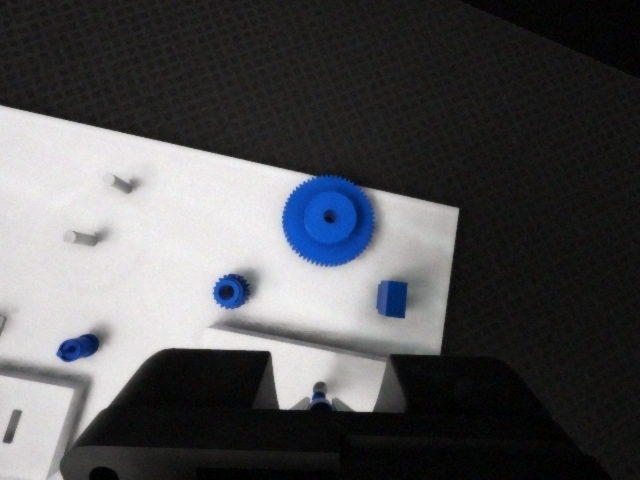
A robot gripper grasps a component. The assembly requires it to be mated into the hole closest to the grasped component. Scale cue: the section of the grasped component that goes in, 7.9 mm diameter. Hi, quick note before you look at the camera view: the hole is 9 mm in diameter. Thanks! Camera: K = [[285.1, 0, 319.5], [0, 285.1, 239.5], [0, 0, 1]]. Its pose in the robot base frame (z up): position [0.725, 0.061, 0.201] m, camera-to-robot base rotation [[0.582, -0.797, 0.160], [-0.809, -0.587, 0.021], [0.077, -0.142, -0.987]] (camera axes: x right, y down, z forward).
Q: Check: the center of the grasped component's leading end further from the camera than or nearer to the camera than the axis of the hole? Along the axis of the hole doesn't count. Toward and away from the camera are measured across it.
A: Further
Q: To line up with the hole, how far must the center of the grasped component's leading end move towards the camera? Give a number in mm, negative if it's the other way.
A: 2.0
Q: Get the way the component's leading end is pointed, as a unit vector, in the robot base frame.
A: [-0.06, -0.08, -0.99]
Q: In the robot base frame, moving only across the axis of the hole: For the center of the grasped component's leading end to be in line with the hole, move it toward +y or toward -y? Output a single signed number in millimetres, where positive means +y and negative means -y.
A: 0.0
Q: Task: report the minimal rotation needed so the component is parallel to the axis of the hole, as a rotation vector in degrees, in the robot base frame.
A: [5, -4, 0]
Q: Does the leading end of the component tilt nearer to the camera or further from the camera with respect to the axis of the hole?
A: Further
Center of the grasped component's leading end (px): [318, 398]
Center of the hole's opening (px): [320, 389]
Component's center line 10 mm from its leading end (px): [319, 404]
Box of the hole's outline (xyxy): [313, 381, 328, 397]
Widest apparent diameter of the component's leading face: 15 px
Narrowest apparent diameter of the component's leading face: 14 px
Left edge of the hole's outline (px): [313, 391]
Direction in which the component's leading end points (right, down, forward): [-0.05, 0.24, 0.97]
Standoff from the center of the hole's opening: 7.3 mm
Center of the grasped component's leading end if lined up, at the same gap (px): [321, 394]
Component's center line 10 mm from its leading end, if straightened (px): [320, 406]
